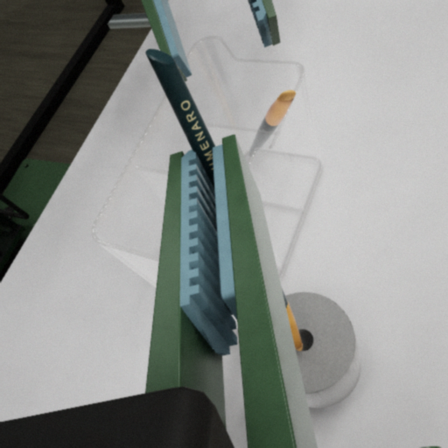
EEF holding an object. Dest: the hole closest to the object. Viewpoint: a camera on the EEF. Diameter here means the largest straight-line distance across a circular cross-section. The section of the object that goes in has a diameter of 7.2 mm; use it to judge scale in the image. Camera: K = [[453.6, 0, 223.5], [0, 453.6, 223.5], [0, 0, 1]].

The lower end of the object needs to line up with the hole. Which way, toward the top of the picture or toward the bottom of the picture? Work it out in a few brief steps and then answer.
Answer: Leading end at (300, 350), hole at (302, 340)
Gap along the axis ≈ 0.3 mm
Pushed straight in, it lands at (300, 351)
Its miss has a component of 10.9 px toward the bottom of the picture
Scale that way ≈ 2.21 px/mm
Offset = 10.9 / 2.21 = 4.9 mm
Answer: up

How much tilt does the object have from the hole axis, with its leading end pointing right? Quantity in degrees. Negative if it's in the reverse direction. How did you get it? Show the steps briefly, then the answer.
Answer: Leading end at (300, 350)
50 mm back along its center line: (273, 293)
If it were straight, that would be at (277, 317)
The difference has a component of 2.8 px left
At about 2.69 px/mm, that's 2.8 / 2.69 = 1.0 mm
Its tail end leans asin(1.0 / 50) = 1° that way, so its leading end points right
Answer: +1

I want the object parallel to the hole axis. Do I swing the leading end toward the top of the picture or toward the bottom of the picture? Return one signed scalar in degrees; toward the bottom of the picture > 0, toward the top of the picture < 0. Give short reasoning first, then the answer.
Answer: Leading end at (300, 350)
50 mm back along its center line: (273, 293)
If it were straight, that would be at (277, 317)
The difference has a component of 25.3 px toward the top of the picture
At about 2.61 px/mm, that's 25.3 / 2.61 = 9.7 mm
Its tail end leans asin(9.7 / 50) = 11° that way, so its leading end points toward the bottom of the picture
Answer: -11

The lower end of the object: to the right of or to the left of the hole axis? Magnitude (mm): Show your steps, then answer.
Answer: Leading end at (300, 350), hole at (302, 340)
Gap along the axis ≈ 0.3 mm
Pushed straight in, it lands at (300, 351)
Its miss has a component of 2.4 px left
Scale that way ≈ 2.2 px/mm
Offset = 2.4 / 2.2 = 1.1 mm
Answer: left, 1.1 mm

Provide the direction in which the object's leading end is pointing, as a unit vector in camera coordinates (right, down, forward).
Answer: [0.32, 0.63, 0.71]

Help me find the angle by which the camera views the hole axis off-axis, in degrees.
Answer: 17°

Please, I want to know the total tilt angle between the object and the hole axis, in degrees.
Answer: 11°
